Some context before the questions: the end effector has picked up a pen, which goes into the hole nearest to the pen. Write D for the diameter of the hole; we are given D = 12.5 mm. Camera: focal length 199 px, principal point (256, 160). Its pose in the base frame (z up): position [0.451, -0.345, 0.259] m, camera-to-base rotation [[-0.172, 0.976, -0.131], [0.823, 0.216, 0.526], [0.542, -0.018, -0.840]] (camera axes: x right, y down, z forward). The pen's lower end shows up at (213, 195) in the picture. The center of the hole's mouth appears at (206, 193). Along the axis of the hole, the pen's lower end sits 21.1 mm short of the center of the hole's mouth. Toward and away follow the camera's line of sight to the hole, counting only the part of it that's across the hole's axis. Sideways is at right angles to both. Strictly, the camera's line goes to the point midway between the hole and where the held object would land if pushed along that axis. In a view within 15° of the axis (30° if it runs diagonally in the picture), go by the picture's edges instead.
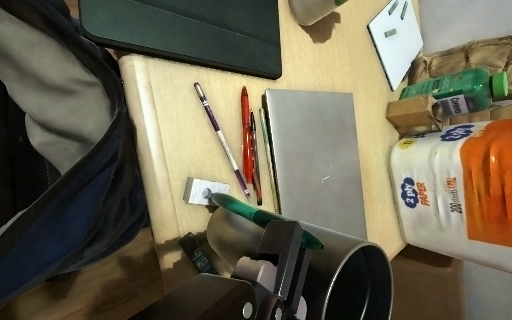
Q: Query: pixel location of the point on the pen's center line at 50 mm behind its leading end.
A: (234, 205)
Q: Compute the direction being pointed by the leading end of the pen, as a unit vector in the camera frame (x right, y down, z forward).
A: [-0.56, -0.03, 0.83]
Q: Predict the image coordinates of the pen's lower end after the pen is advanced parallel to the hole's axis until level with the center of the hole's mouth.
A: (207, 193)
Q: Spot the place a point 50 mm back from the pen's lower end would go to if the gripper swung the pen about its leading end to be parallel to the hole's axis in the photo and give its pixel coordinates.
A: (233, 203)
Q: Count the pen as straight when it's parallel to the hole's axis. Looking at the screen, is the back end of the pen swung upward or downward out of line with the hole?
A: downward
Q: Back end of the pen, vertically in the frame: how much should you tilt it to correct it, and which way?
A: 2.1°, up
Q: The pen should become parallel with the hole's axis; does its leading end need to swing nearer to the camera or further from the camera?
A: Further
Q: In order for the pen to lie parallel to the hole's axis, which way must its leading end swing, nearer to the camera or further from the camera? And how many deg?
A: Further, 2.1°
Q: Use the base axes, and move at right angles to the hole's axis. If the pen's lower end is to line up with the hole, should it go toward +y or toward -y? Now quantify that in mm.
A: -y, 0.1 mm
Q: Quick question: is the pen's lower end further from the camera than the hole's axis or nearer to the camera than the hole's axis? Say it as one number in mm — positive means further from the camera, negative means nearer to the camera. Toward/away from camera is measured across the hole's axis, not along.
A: 0.0
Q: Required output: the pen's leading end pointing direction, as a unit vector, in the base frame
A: [-0.04, -0.03, -1.00]
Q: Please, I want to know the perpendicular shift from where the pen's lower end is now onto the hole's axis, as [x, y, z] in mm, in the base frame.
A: [0.4, -0.1, 0.0]
